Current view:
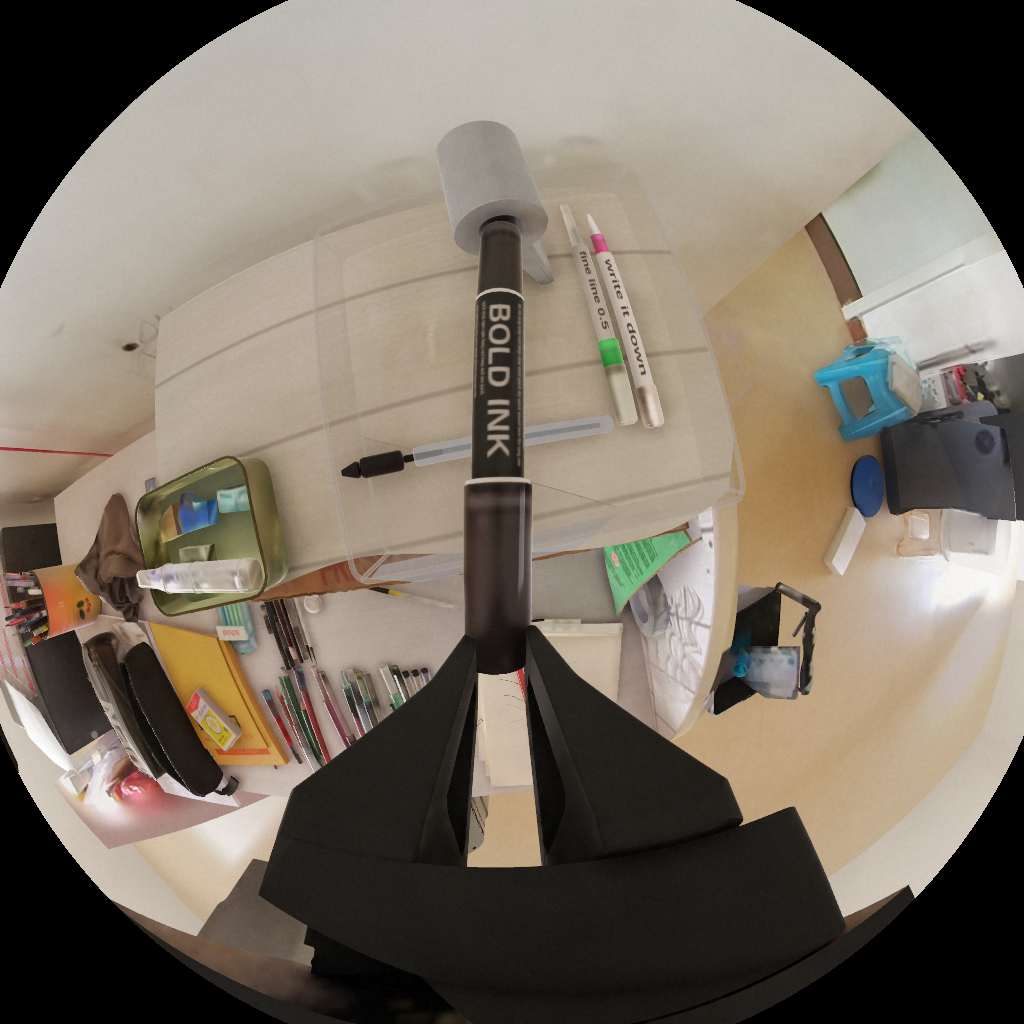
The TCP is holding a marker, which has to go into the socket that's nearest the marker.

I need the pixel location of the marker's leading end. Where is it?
(502, 230)

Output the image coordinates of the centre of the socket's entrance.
(501, 230)

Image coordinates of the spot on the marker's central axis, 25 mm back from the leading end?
(501, 283)

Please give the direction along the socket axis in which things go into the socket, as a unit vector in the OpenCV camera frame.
[-0.21, -0.98, -0.04]

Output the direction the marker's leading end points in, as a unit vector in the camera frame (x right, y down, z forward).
[0.00, -1.00, 0.02]

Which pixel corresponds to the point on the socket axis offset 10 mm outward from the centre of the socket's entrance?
(507, 249)

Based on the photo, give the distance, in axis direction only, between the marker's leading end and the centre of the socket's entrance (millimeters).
5

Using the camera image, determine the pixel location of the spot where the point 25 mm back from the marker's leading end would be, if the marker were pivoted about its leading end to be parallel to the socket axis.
(517, 284)

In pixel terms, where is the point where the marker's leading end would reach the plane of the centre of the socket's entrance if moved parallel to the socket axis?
(499, 221)

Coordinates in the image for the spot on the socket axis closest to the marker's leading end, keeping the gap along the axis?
(504, 238)

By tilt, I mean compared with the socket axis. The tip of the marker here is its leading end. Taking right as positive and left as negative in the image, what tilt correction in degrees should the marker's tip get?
-11°

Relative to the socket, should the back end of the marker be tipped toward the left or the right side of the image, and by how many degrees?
Toward the right side, 11 degrees

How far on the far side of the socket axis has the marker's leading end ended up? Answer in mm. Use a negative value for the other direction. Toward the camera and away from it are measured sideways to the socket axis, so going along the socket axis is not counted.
-6

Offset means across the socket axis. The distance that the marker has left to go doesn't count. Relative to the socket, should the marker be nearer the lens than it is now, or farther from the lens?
Farther

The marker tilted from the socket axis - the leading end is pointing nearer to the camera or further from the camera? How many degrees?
5° further

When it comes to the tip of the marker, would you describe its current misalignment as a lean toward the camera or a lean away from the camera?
Away
